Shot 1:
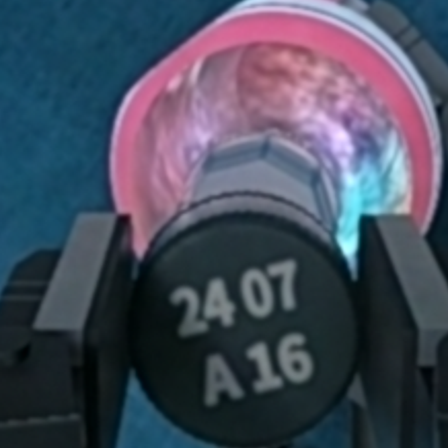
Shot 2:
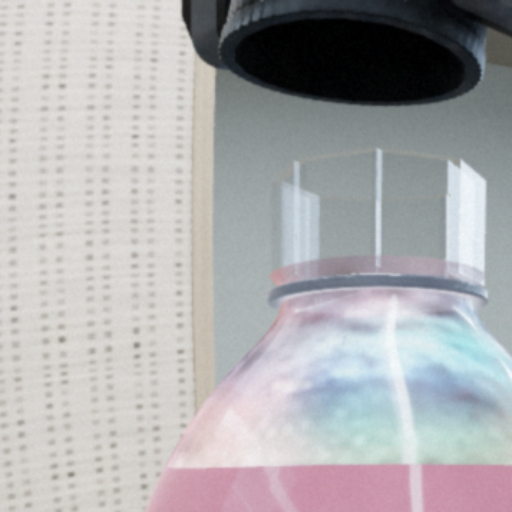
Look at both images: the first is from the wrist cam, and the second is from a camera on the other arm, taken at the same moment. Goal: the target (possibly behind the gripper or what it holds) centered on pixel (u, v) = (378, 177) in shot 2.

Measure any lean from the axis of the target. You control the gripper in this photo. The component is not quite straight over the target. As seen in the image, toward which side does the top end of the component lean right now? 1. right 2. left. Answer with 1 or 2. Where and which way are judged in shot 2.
1

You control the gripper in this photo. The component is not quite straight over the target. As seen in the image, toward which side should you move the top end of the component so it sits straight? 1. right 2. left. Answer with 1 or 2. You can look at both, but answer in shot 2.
2

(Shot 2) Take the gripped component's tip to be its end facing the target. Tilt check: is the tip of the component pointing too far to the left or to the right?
left

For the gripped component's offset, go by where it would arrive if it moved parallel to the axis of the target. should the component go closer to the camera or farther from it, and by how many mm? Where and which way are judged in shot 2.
farther from the camera, 4.2 mm

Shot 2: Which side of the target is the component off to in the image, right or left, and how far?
Left, 3.6 mm

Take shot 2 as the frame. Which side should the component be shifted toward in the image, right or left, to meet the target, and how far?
Right, 3.6 mm
